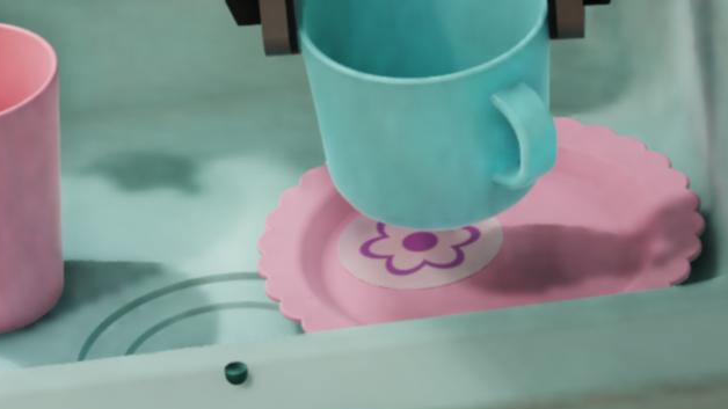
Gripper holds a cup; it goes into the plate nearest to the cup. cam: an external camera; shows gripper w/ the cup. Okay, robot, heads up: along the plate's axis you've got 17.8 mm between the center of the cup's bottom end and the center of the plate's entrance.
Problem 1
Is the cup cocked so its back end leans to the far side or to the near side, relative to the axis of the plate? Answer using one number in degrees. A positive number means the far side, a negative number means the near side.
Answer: -6
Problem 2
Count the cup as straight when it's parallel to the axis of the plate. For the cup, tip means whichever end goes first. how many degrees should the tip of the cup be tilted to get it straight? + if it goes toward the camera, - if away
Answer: +6°
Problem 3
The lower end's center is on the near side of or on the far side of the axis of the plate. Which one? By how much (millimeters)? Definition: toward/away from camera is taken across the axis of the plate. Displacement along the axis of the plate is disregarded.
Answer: 3.9 mm to the near side
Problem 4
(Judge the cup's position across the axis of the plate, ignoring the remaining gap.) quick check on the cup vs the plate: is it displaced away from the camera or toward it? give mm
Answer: toward the camera, 3.9 mm
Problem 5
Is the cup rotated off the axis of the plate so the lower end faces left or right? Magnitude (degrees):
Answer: 1° right
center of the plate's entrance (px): (469, 235)
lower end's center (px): (440, 173)
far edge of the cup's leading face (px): (435, 114)
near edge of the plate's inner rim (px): (480, 344)
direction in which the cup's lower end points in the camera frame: [0.11, 0.76, 0.64]
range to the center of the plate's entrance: 69.5 cm
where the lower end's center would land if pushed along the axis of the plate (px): (446, 248)
